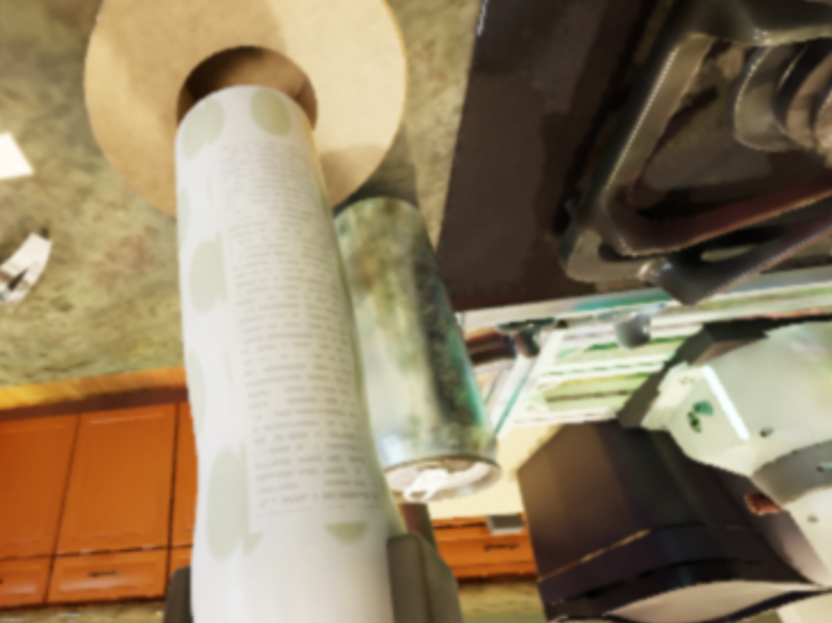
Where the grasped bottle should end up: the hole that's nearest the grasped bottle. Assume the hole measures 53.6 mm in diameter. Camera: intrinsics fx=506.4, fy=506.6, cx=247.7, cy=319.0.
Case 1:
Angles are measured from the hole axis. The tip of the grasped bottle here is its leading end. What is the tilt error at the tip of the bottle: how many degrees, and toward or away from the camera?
5° toward the camera
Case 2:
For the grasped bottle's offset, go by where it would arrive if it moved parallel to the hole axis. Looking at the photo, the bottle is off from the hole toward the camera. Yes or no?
No
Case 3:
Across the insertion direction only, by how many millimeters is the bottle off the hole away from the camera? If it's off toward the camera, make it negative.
+8 mm
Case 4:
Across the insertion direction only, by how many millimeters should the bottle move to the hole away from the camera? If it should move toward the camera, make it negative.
-8 mm
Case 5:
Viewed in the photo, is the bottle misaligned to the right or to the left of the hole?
Left
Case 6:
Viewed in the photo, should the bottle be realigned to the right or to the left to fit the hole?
Right
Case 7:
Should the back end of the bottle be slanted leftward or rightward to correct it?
It should be slanted leftward.
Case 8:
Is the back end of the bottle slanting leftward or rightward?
It slants rightward.
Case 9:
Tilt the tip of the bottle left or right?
Right
